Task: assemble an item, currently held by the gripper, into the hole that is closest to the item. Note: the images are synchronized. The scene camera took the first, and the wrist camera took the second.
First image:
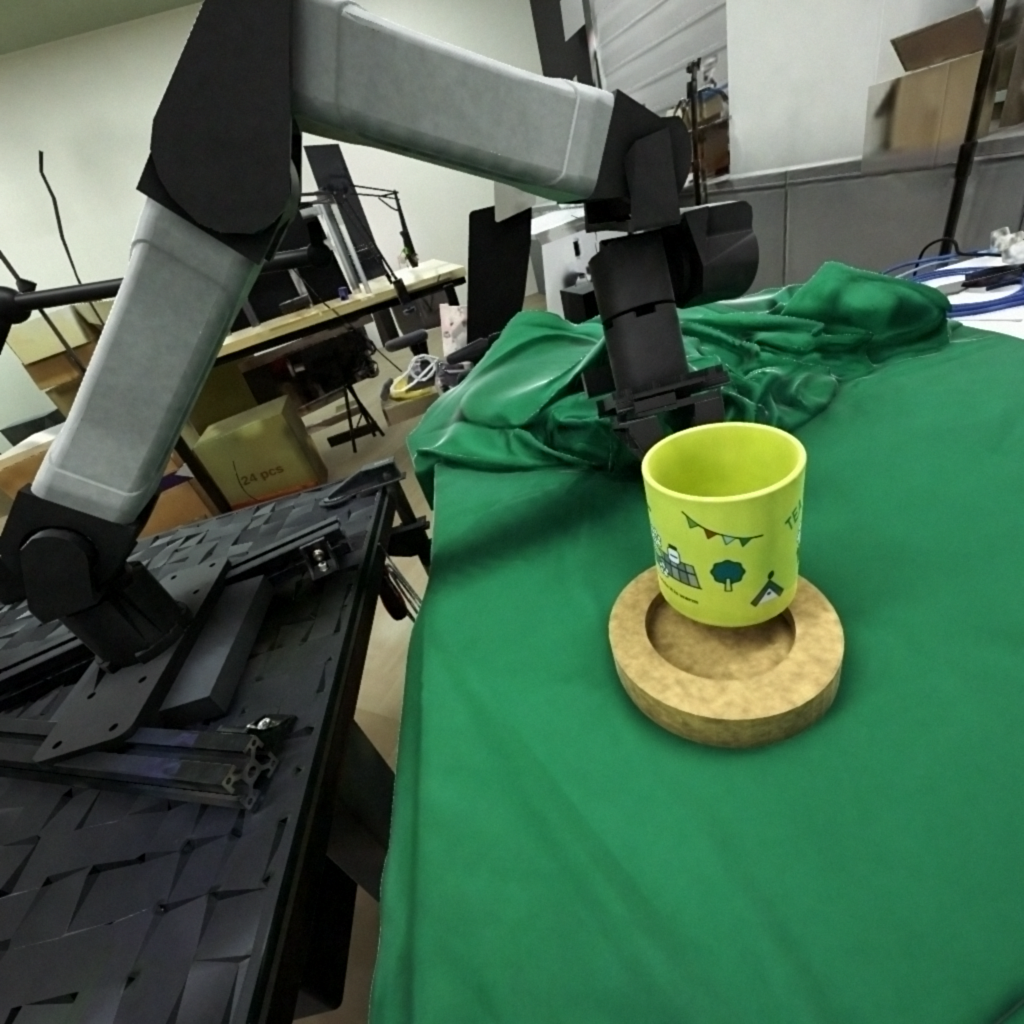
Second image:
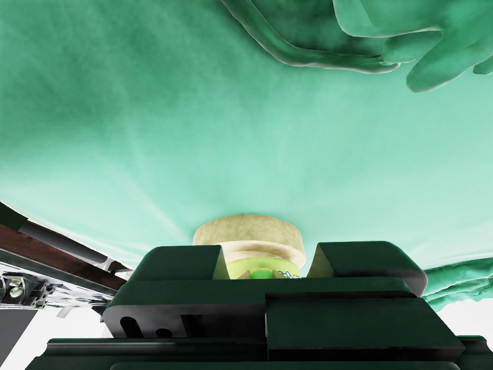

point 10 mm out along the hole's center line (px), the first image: (715, 610)

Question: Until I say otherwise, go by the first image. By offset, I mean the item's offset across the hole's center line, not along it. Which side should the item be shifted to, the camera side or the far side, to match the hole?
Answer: The camera side, 24.8 mm.

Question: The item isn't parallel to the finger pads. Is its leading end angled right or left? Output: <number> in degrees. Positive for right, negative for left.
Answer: 0
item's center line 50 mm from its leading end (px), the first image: (721, 521)
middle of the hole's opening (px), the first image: (716, 621)
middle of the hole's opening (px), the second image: (247, 265)
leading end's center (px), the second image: (259, 270)
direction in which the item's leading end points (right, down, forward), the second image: [0.00, -0.75, 0.66]
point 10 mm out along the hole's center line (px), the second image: (247, 273)
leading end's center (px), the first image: (724, 581)
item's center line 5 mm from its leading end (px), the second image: (259, 274)

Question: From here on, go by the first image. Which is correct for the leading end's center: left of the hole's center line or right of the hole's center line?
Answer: right
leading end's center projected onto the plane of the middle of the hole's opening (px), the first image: (725, 594)
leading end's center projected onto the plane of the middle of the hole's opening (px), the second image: (259, 258)
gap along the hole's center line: 12.1 mm
